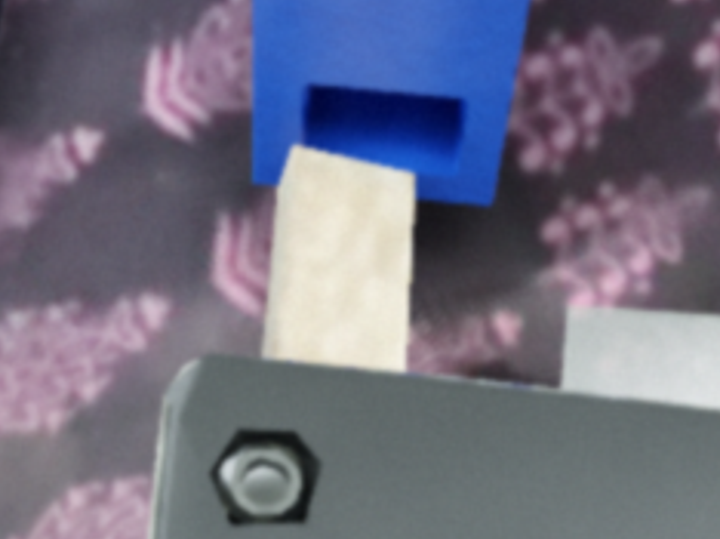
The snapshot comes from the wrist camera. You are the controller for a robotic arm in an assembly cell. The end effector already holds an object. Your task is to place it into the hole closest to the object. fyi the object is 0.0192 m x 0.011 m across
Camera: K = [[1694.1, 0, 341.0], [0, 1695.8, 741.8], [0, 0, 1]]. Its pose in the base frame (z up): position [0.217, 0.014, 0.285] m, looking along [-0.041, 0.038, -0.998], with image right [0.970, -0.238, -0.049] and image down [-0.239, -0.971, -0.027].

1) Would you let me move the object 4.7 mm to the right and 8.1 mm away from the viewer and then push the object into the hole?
No. That move goes the wrong way. Roll the object 12 degrees anticlockwise, as seen from its rear end. Move the object 4.7 mm to the right and 8.1 mm toward the viewer. Then guide it straight in.

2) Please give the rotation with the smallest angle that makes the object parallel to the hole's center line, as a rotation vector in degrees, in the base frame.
[1, -1, -1]

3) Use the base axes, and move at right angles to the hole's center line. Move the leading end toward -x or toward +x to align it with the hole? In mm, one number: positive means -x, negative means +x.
-6.0

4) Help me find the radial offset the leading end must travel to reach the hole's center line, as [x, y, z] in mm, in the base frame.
[6.0, 1.2, 7.2]

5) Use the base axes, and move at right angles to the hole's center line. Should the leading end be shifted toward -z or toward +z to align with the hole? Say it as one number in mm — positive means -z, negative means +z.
-7.2

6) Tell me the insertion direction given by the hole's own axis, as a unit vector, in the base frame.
[0.28, 0.88, -0.38]
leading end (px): (346, 181)
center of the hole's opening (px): (382, 131)
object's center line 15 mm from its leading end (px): (340, 259)
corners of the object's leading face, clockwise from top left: (293, 141), (416, 171), (396, 219), (277, 192)
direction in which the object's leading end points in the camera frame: [0.06, -0.91, 0.42]
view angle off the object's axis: 47 degrees
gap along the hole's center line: 2.9 mm
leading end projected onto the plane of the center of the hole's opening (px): (347, 167)
